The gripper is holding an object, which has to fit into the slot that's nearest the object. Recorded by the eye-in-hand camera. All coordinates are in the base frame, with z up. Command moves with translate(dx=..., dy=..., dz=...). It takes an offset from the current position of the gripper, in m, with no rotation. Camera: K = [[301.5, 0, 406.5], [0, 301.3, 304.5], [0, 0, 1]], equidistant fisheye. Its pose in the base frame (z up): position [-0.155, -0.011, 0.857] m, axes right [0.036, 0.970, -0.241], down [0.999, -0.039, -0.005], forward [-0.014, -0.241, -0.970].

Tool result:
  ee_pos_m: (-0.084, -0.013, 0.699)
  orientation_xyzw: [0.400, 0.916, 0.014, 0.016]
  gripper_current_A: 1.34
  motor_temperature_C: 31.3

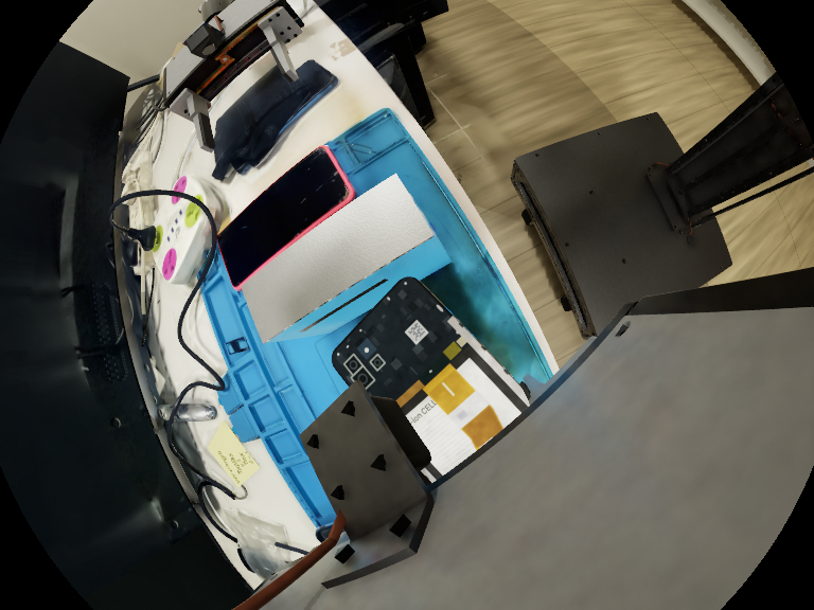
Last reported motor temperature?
31.3 C
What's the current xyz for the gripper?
(-0.084, -0.013, 0.699)
